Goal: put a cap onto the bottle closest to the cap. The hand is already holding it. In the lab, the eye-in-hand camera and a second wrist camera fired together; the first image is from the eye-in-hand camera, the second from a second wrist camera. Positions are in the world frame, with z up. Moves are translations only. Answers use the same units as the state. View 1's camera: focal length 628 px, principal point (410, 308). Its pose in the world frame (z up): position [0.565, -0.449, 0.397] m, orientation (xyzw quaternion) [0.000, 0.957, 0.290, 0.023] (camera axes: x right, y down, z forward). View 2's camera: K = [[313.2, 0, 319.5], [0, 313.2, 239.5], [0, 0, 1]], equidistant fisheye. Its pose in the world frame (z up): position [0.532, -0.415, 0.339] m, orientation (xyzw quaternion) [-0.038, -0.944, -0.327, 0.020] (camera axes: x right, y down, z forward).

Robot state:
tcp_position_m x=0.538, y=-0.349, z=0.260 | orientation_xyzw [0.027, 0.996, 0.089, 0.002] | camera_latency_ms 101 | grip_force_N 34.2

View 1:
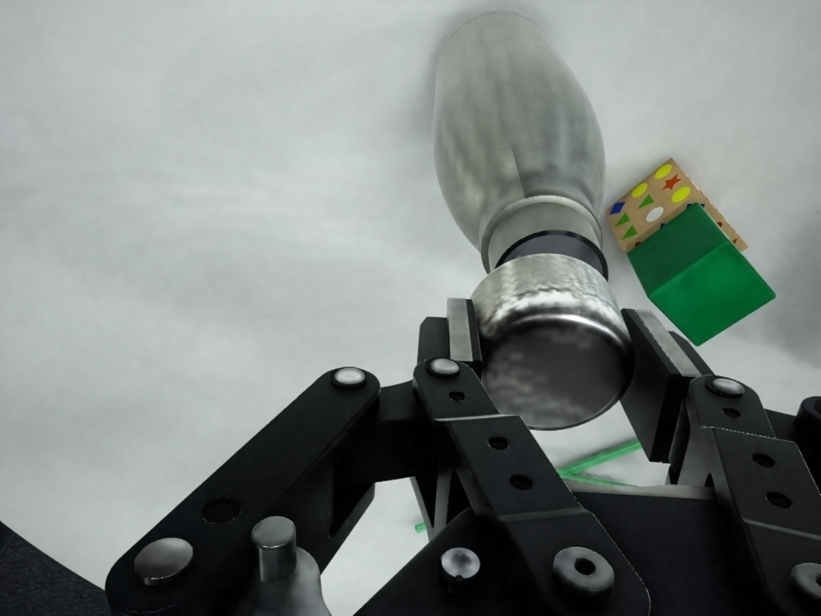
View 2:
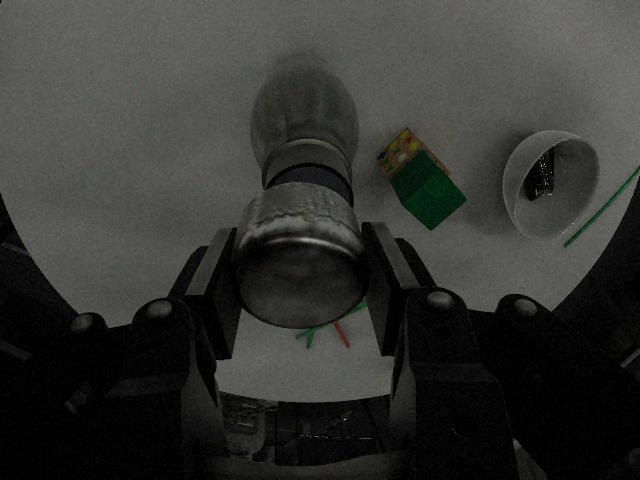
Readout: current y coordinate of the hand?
-0.349 m

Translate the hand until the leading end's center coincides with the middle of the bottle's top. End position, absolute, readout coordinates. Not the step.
x=0.534, y=-0.353, z=0.249

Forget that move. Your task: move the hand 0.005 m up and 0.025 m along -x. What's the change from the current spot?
x=-0.025, y=0.000, z=0.005
